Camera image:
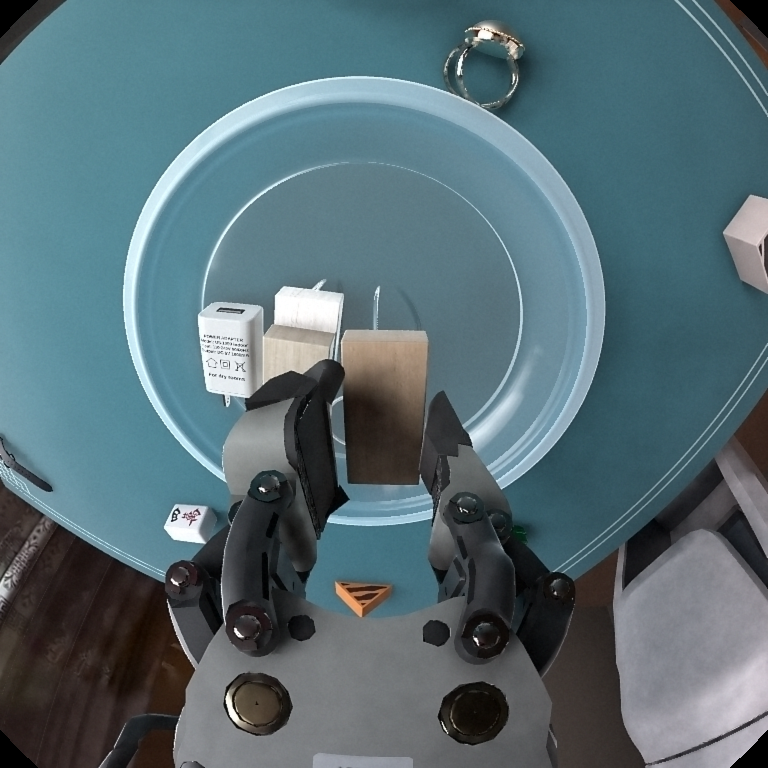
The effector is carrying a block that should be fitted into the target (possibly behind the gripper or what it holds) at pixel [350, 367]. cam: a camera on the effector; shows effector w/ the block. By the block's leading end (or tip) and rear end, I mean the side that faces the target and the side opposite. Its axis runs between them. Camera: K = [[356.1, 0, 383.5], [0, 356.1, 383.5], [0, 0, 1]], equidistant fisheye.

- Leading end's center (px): (384, 403)
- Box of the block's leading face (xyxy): [345, 329, 425, 464]
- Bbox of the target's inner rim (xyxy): [136, 102, 586, 519]
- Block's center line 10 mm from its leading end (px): (384, 415)
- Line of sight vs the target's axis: 30°
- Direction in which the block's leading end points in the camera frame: [0.02, -0.41, 0.91]
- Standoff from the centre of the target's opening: 16.0 mm
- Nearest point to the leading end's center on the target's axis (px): (346, 388)
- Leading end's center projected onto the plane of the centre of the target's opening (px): (385, 381)
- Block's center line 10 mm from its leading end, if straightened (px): (384, 418)
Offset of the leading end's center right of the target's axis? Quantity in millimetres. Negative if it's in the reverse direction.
15.4
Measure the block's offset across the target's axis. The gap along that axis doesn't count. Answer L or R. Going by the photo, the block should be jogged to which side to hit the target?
L
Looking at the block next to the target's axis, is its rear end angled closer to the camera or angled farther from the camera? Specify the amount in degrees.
Closer, 8°
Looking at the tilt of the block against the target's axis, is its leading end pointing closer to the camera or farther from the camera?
Farther
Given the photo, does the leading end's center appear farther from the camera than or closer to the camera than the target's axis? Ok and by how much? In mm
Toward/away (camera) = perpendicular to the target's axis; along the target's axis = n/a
Farther, 4.9 mm
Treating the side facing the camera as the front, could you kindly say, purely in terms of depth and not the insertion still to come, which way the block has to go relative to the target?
Toward the front
